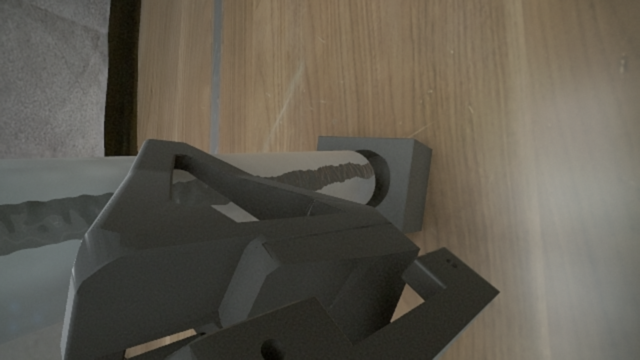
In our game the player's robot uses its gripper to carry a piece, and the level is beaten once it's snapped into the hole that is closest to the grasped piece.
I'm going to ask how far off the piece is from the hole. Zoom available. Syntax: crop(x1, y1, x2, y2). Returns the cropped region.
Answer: crop(200, 40, 440, 280)
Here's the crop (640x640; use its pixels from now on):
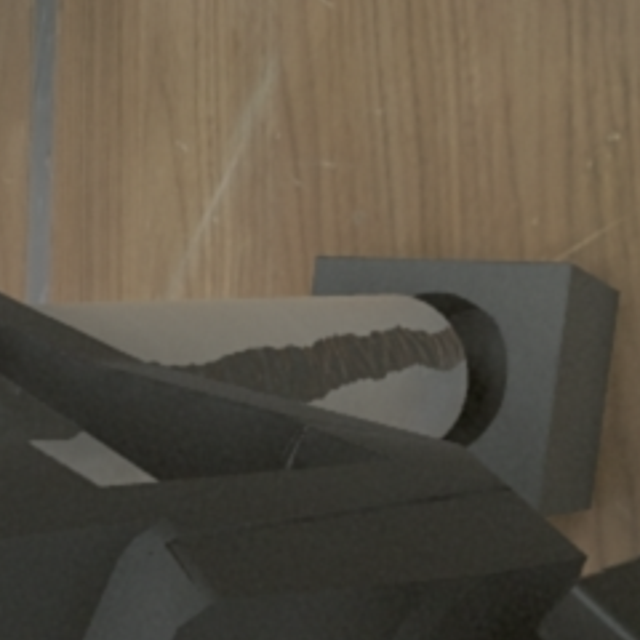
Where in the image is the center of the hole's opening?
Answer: (427, 374)
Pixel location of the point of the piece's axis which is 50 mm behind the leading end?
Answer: (292, 395)
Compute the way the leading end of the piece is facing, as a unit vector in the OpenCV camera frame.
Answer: [0.55, -0.09, 0.83]
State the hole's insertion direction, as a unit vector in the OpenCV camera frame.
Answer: [0.58, 0.08, 0.81]
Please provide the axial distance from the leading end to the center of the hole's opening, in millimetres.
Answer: 4.7 mm
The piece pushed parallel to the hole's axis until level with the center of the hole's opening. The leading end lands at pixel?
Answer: (402, 376)
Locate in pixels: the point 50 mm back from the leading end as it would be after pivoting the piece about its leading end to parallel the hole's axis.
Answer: (287, 357)
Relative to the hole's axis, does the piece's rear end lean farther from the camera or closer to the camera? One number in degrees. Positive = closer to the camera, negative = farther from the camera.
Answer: +3
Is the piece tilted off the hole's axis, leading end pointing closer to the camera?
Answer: No
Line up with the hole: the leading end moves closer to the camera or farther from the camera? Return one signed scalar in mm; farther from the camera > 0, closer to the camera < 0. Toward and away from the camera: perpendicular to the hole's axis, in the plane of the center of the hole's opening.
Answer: -8.1
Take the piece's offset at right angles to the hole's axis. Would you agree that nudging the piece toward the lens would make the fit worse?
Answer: No
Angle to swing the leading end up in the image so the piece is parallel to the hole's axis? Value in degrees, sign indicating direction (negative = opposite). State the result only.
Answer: -10
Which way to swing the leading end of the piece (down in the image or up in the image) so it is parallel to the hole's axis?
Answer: Down
